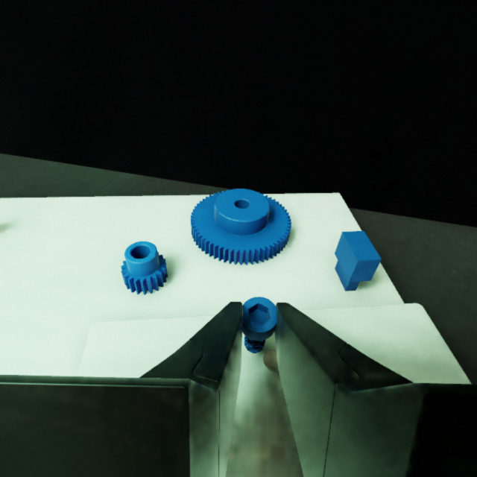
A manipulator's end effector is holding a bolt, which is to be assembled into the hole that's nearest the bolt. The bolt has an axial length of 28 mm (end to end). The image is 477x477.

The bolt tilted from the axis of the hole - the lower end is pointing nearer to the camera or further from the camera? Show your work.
Lower end at (254, 342)
20 mm back along its center line: (257, 323)
If it were straight, that would be at (259, 313)
The difference has a component of 9.3 px nearer to the camera
At about 2.41 px/mm, that's 9.3 / 2.41 = 3.9 mm
Its back end leans asin(3.9 / 20) = 11° that way, so its lower end points further from the camera
=> Further
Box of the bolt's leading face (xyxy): [244, 332, 264, 353]
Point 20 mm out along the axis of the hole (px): (282, 332)
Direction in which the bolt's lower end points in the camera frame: [-0.02, 0.60, 0.80]
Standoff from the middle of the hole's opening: 4.3 mm
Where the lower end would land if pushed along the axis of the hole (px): (253, 348)
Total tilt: 11°
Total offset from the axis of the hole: 9.6 mm
